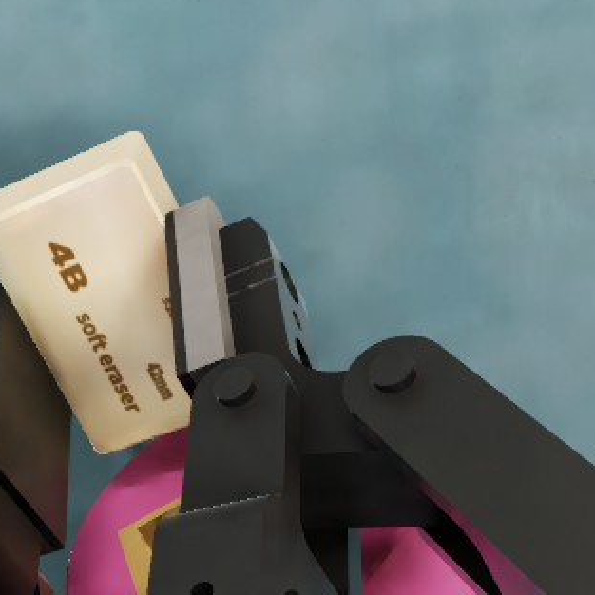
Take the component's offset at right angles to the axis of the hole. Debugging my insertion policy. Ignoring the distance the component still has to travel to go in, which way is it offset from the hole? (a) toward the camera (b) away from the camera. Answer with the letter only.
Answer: b
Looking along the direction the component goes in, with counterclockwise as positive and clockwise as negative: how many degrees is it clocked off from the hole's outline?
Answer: -16.0°
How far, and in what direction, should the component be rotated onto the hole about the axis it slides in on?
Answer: 16.0 degrees counterclockwise
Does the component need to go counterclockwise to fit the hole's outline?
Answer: Yes
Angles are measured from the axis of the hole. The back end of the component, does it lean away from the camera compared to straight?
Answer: Yes
